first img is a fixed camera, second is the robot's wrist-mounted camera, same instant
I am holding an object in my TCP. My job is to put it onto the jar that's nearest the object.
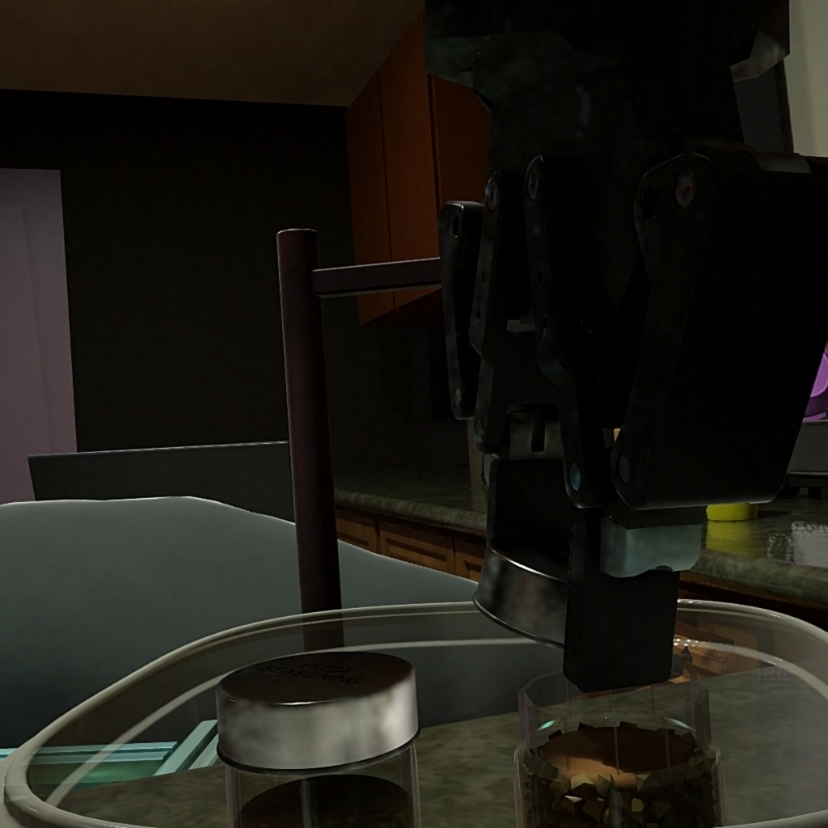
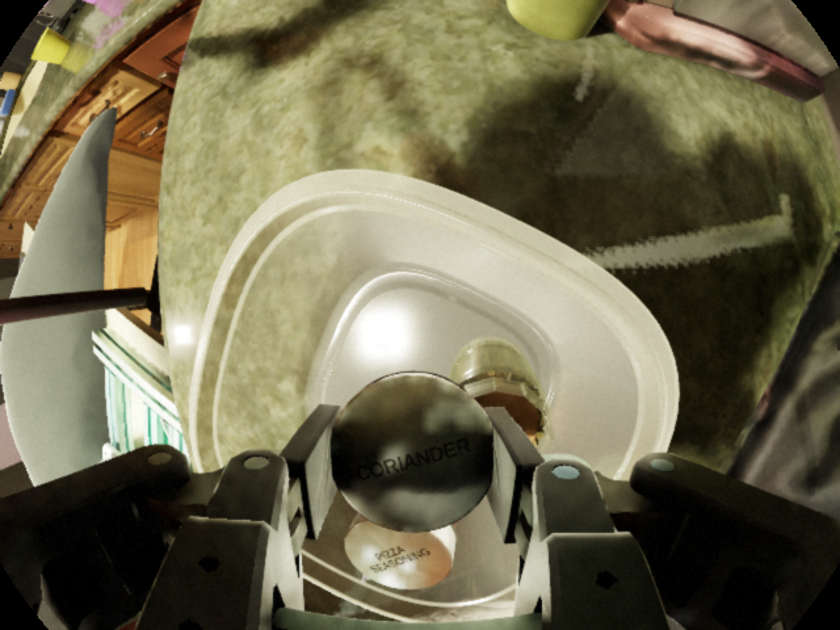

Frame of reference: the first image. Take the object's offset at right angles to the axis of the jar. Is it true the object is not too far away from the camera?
No
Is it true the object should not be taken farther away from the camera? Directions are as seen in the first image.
Yes
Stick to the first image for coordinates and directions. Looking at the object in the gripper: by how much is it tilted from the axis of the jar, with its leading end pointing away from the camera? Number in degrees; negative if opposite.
4
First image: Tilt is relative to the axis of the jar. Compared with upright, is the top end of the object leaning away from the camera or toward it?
toward
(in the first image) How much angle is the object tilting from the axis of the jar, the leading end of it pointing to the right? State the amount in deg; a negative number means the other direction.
-17
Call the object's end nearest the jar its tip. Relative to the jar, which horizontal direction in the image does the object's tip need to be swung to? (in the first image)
Right
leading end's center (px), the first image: (567, 623)
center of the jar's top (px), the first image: (610, 689)
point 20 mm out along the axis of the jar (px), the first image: (603, 590)
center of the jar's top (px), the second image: (495, 444)
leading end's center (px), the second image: (413, 445)
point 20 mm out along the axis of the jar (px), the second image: (497, 479)
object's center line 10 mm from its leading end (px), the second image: (413, 455)
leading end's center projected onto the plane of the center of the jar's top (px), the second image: (418, 433)
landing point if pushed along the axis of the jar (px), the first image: (570, 661)
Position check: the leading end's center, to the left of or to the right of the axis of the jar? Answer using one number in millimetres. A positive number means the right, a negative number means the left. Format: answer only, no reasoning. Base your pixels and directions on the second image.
-24
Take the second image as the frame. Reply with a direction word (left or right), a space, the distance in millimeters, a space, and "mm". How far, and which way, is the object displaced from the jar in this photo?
left 24 mm
